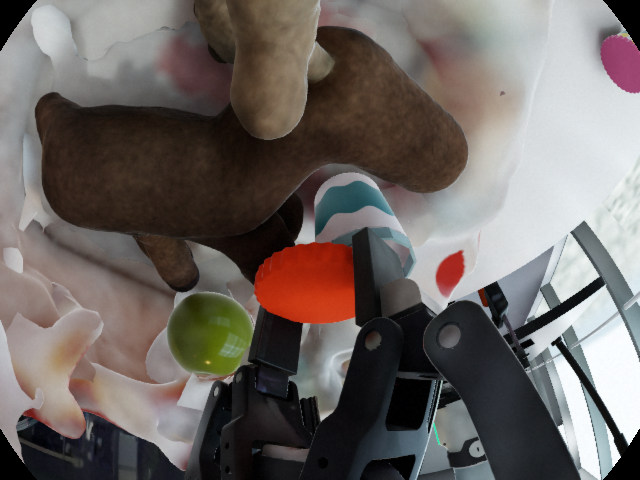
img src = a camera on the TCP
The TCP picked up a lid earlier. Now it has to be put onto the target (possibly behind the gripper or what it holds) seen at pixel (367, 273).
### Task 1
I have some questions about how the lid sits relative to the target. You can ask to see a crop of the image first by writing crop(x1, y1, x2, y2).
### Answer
crop(130, 90, 490, 450)
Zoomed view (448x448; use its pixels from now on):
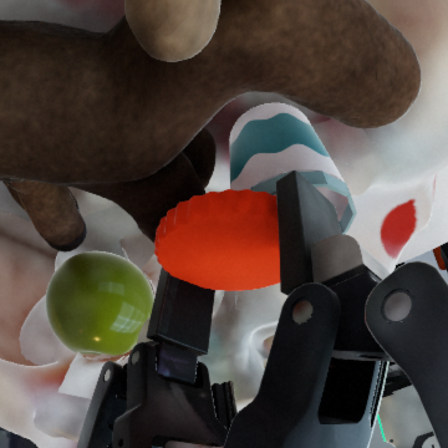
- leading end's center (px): (235, 239)
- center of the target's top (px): (295, 228)
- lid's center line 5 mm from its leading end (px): (235, 252)
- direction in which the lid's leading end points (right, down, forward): [-0.03, -0.74, 0.67]
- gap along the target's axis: 4.4 mm
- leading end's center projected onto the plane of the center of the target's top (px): (234, 228)

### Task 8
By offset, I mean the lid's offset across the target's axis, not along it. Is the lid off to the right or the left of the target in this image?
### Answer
The left

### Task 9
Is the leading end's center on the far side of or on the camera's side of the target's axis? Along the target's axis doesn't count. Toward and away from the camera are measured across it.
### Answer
camera's side

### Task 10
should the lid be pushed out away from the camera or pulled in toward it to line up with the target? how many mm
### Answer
pushed out away from the camera, 6.6 mm

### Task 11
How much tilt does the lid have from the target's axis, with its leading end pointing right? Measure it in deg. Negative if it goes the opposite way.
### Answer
+4.3

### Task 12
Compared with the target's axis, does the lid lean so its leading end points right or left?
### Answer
right
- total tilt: 4.3 degrees
